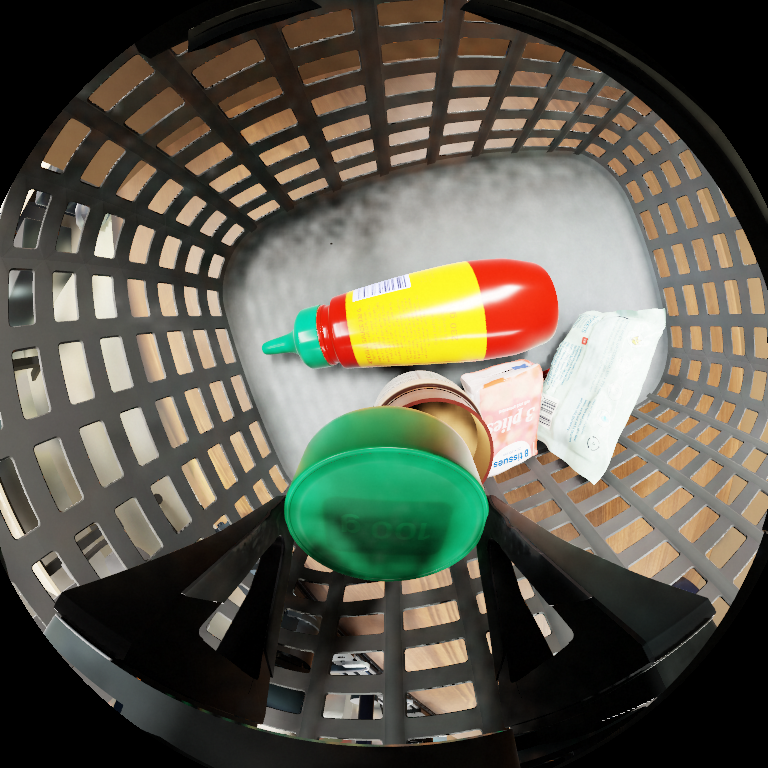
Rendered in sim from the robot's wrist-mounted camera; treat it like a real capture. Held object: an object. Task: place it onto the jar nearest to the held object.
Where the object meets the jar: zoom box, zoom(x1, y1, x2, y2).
zoom(180, 220, 580, 620)
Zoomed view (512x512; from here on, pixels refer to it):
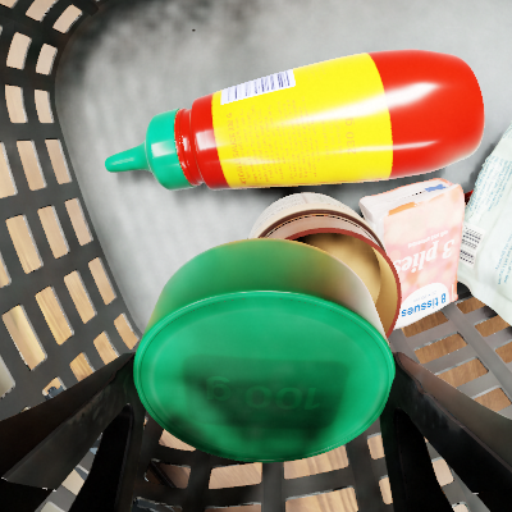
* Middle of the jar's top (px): (323, 307)
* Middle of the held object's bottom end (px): (265, 338)
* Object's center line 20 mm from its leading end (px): (263, 387)
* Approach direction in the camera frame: [0.03, -0.16, 0.99]
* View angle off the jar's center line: 25.3°
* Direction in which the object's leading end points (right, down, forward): [0.02, -0.36, 0.93]
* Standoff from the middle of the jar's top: 2.38 cm
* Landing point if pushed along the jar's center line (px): (266, 306)

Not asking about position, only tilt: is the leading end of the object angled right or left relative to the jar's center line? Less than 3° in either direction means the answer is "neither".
neither

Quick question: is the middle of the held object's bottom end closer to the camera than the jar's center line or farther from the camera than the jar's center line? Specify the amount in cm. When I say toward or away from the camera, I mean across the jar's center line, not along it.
Closer, 0.32 cm

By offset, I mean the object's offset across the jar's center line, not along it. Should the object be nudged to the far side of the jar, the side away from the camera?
Yes

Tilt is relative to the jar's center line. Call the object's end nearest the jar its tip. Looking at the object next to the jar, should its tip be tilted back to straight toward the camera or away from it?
Its tip should be tilted back away from the camera.

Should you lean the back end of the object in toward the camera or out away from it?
toward
